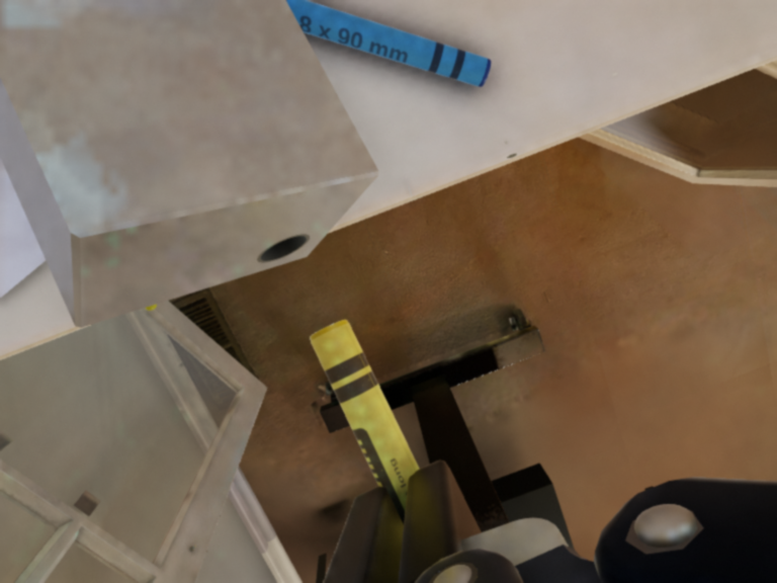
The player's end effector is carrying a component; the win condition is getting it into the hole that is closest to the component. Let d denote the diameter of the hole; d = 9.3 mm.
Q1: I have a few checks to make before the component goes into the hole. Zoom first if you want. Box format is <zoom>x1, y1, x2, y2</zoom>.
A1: <zoom>190, 210, 470, 490</zoom>
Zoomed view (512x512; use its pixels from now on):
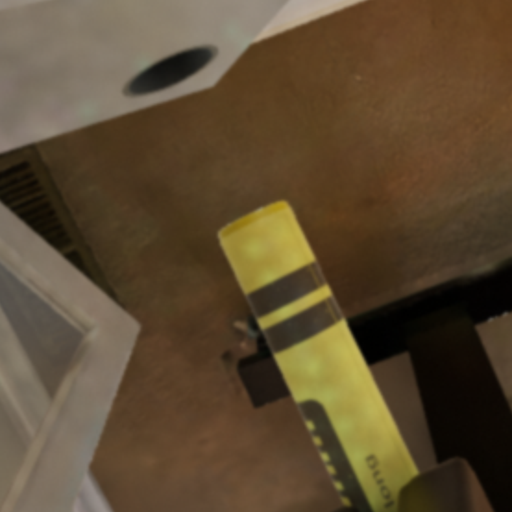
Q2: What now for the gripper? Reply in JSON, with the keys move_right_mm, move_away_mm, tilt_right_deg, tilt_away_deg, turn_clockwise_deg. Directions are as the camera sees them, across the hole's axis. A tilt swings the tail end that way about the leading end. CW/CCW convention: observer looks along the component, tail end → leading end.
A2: {"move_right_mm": -0.6, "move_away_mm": -4.0, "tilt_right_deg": 1, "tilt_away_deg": -1, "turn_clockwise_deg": 0}
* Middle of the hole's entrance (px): (171, 71)
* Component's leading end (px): (251, 216)
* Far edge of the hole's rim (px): (177, 82)
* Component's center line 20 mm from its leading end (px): (334, 390)
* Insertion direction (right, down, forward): [-0.47, -0.88, 0.11]
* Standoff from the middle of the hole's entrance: 16.6 mm
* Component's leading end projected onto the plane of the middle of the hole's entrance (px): (181, 78)
